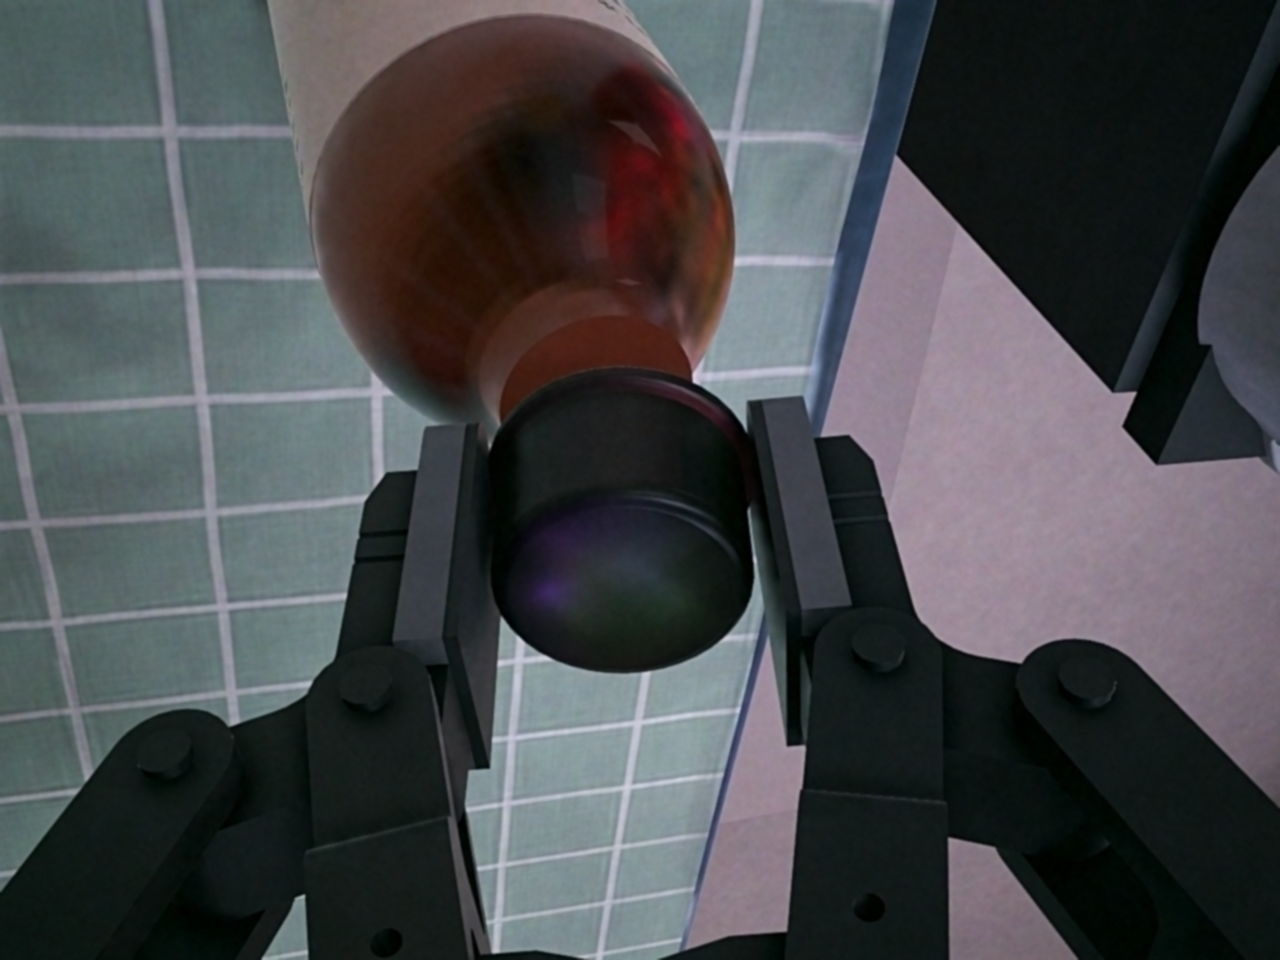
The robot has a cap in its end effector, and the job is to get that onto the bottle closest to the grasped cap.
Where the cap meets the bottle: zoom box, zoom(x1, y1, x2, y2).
zoom(330, 240, 770, 680)
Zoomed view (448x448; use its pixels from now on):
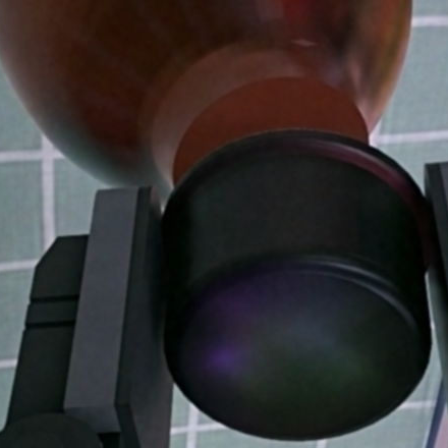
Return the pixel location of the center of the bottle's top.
(272, 163)
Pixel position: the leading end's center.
(296, 237)
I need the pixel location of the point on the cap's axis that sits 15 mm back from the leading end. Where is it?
(297, 322)
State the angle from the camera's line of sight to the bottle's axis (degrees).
39
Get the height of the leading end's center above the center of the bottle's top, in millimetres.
12.5
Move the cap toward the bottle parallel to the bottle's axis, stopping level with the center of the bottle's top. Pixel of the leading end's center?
(272, 177)
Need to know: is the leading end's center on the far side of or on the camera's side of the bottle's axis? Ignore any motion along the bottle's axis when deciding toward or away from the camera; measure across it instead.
Far side
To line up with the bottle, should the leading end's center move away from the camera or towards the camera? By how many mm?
2.1 mm towards
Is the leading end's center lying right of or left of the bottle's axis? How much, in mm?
0.8 mm left
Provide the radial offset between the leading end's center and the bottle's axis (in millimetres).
2.3
